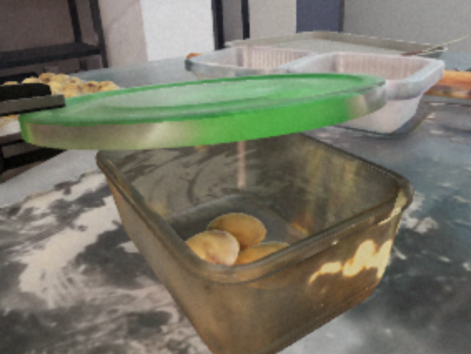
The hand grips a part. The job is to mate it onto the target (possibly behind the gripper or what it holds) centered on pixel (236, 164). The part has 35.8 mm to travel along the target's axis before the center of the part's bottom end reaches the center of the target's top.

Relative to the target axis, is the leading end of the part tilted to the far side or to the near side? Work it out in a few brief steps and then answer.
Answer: If it were straight, the part would be seen about 73° from end-on
It's seen about 83° from end-on
Its rear end leans 83 - 73 = 10° to the far side, so its leading end points to the near side
Answer: near side
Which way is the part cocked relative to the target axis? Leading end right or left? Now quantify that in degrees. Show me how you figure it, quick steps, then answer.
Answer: Leading end at (210, 108)
10 mm back along its center line: (208, 91)
If it were straight, that would be at (208, 91)
The difference has a component of 0.5 px left
At about 1.74 px/mm, that's 0.5 / 1.74 = 0.3 mm
Its rear end leans asin(0.3 / 10) = 2° that way, so its leading end points right
Answer: right, 2°
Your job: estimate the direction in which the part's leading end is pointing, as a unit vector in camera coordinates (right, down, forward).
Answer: [0.08, 0.97, 0.22]
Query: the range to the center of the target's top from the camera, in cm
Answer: 25.8 cm
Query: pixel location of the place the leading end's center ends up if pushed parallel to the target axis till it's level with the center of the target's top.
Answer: (214, 163)
